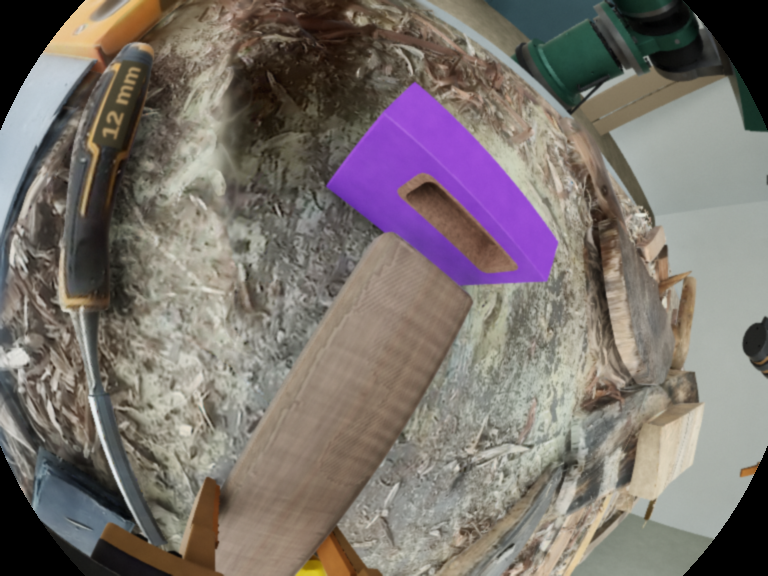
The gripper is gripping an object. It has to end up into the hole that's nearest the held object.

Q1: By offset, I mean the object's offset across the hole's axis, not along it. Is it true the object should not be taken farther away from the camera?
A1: Yes
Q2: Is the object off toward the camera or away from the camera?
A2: away from the camera
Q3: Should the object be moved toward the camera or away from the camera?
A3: toward the camera
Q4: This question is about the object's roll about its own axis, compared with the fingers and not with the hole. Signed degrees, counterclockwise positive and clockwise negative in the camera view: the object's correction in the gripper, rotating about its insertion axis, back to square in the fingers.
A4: -1.5°
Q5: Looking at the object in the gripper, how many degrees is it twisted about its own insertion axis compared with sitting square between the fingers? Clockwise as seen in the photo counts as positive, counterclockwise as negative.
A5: -1.5°
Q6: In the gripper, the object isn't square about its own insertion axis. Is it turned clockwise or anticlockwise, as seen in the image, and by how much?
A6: anticlockwise, 1.5°
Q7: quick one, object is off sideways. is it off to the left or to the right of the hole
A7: to the left
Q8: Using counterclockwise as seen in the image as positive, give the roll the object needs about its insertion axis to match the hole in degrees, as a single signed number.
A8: -2.3
